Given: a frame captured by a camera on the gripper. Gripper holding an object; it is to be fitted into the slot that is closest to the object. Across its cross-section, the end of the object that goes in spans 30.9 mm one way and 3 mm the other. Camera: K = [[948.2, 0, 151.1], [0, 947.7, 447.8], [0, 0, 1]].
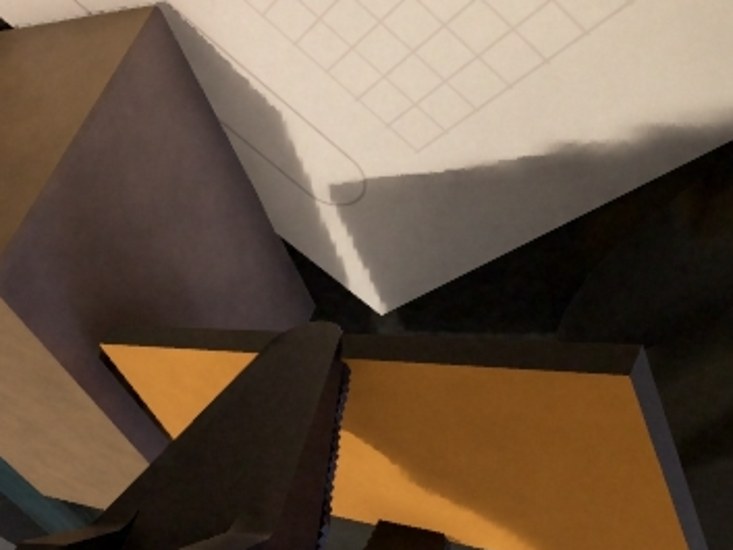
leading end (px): [161, 412]
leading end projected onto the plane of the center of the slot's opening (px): [139, 408]

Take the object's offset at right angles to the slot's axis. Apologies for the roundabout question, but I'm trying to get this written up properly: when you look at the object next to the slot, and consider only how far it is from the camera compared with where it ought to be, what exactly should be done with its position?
Move it farther from the camera

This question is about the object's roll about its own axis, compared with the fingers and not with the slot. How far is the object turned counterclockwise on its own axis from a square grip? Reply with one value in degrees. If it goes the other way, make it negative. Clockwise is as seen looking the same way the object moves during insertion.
+2
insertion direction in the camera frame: [-0.79, -0.15, 0.60]

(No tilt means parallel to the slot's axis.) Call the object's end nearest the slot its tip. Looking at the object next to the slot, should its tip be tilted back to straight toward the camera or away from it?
Its tip should be tilted back toward the camera.
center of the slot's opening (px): [161, 415]

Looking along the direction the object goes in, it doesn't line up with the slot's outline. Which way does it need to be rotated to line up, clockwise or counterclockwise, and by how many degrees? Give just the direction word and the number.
counterclockwise 4

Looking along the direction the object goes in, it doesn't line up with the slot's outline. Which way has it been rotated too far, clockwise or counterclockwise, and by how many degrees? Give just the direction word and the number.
clockwise 4
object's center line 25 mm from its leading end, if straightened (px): [336, 439]

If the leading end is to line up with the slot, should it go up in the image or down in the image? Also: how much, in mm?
0.4 mm down
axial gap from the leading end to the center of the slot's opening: 3.8 mm
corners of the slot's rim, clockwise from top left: [111, 334], [214, 463], [204, 484], [98, 357]
